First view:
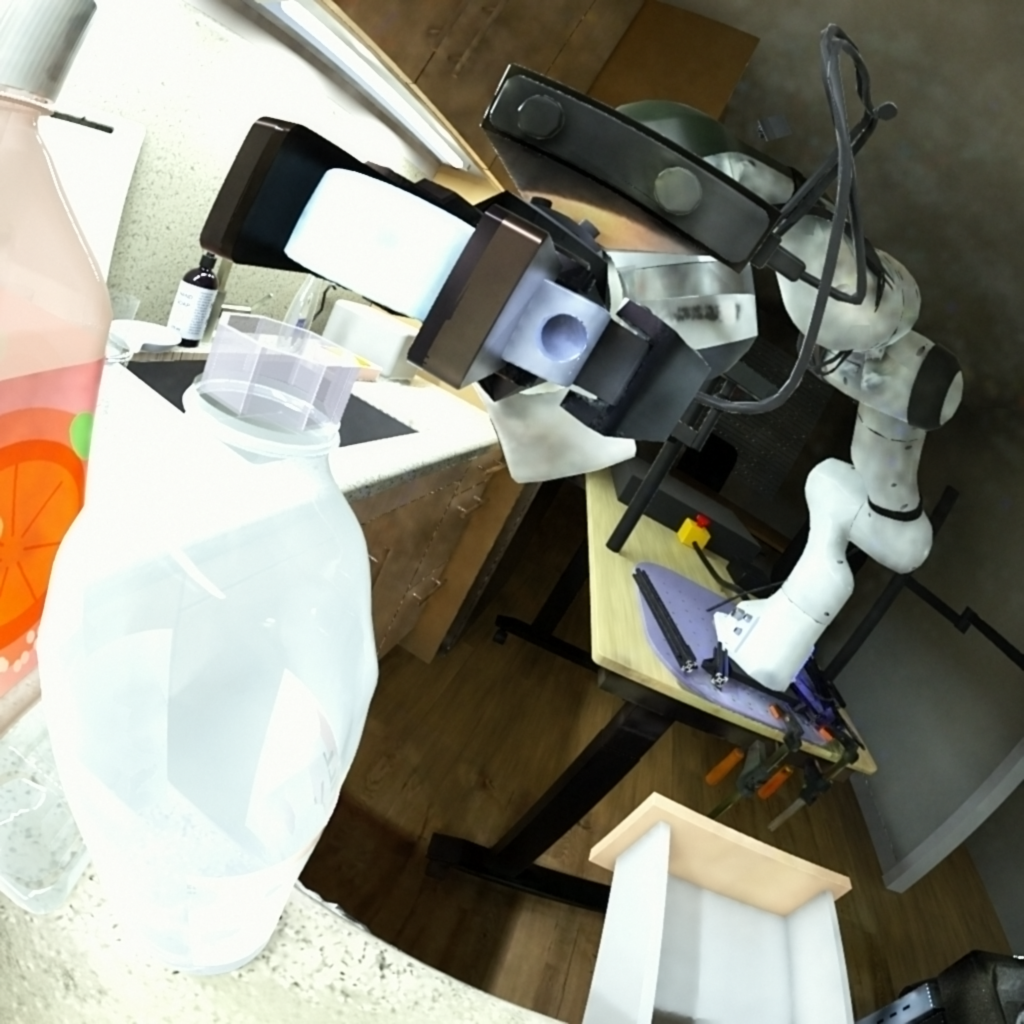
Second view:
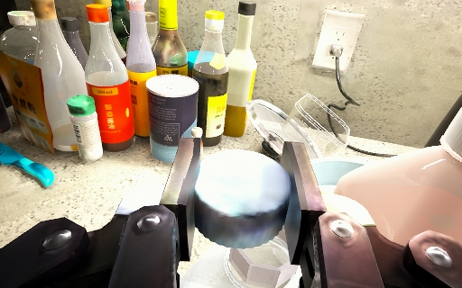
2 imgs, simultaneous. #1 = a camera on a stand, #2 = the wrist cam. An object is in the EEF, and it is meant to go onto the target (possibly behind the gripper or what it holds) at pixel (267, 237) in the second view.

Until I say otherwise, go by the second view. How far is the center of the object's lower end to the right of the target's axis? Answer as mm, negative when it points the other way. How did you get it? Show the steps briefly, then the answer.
Leading end at [238, 209], target at [267, 237]
Gap along the axis ≈ 12.8 mm
Pushed straight on, it lands at [234, 233]
Its miss has a component of 33.5 px to the left
Scale that way ≈ 2.74 px/mm
Offset = 33.5 / 2.74 = 12.2 mm
So: -12.2

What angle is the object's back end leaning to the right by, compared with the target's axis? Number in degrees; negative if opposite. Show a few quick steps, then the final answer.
Leading end at [238, 209]
10 mm back along its center line: [239, 187]
If it were straight, that would be at [241, 187]
The difference has a component of 1.7 px to the left
At about 3.09 px/mm, that's 1.7 / 3.09 = 0.6 mm
Its back end leans asin(0.6 / 10) = 3° that way, so its leading end points to the right
So: -3
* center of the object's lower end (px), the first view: [378, 292]
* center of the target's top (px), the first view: [289, 337]
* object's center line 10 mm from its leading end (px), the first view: [408, 235]
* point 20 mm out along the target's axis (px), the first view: [335, 227]
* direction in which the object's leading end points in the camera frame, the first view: [-0.49, 0.81, 0.32]
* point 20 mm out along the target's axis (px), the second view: [277, 198]
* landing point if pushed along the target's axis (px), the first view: [346, 365]

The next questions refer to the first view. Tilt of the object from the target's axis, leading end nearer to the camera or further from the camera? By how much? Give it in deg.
further, 1°

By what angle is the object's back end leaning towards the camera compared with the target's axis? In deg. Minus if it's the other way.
+1
